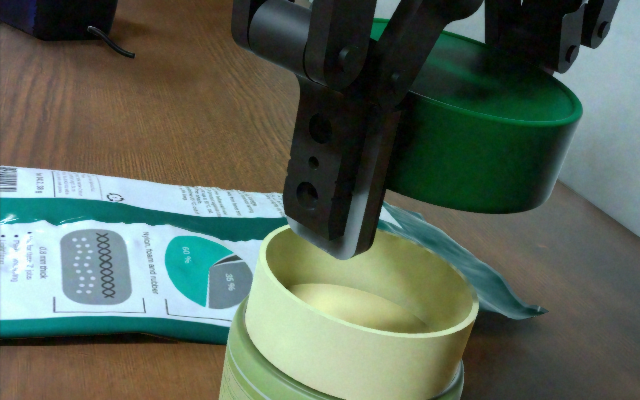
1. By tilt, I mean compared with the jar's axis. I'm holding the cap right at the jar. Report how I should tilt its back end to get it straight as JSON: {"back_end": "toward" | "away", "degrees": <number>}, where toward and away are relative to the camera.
{"back_end": "away", "degrees": 5}
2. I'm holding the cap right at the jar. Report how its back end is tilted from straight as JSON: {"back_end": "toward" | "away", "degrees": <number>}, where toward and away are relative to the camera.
{"back_end": "toward", "degrees": 5}
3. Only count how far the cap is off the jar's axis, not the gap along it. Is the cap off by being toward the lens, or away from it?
Away from the lens, 8 mm.
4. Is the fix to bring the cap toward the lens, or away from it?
Toward the lens, 8 mm.
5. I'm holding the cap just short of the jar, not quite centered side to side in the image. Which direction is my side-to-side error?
Rightward.
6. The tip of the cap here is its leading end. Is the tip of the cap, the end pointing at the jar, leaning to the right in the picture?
No
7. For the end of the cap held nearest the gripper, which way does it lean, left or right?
right
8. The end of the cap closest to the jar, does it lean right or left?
It leans left.
